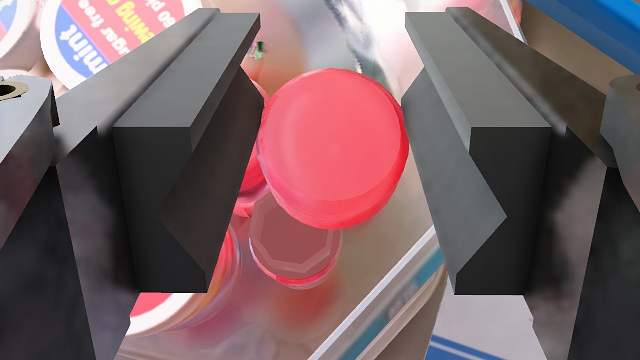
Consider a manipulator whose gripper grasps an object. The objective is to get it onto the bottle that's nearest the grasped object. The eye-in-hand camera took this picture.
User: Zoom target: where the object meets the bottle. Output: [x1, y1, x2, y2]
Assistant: [230, 40, 520, 330]
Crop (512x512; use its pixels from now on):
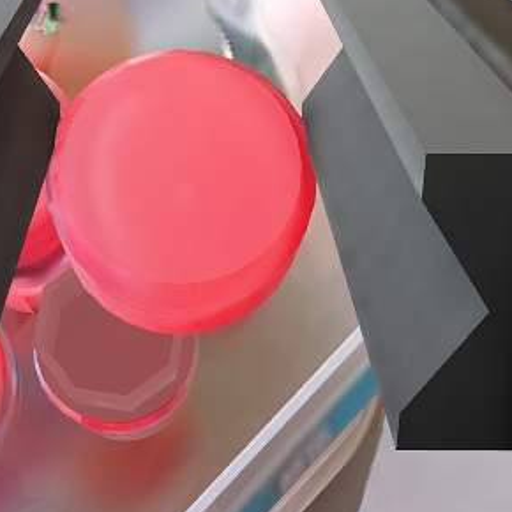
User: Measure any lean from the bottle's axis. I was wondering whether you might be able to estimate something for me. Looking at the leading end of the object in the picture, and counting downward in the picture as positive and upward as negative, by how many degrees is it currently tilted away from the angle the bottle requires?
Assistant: +3°
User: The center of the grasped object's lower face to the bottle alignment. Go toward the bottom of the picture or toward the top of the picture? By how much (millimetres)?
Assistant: Down, 9.1 mm
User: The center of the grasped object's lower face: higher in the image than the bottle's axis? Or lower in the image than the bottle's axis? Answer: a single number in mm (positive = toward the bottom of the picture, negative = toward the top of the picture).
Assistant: -9.1
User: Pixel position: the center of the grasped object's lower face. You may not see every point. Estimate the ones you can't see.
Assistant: (180, 216)
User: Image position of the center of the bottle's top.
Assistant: (109, 327)
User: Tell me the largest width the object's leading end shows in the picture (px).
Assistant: 238 px
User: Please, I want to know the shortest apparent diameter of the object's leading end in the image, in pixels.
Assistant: 228 px
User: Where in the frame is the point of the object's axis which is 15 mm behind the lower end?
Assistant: (180, 179)
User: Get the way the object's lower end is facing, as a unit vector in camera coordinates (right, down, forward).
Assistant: [0.02, 0.24, 0.97]
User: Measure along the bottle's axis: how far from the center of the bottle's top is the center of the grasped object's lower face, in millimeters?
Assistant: Hard to tell from nearly end-on: roughly 26 to 43 mm. A side view would settle it.
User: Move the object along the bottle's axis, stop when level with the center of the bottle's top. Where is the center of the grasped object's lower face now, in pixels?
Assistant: (176, 268)
